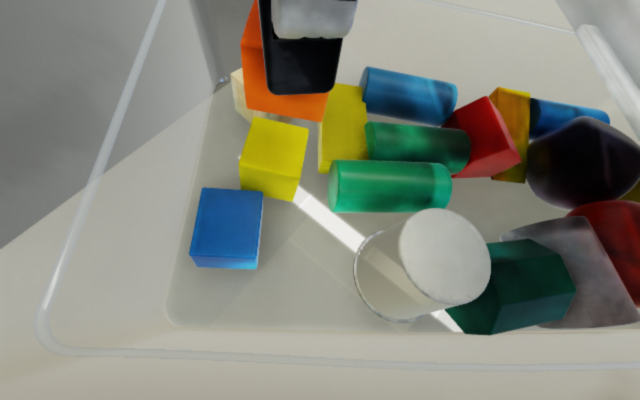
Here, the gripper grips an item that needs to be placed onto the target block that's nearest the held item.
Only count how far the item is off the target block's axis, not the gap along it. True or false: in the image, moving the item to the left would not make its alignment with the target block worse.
True
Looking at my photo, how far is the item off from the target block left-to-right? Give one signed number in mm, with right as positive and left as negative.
+4 mm
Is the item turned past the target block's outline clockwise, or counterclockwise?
counterclockwise
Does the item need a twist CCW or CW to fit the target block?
It needs a 2.9° twist CW.
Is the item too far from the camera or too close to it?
Too far from the camera, by 8 mm.
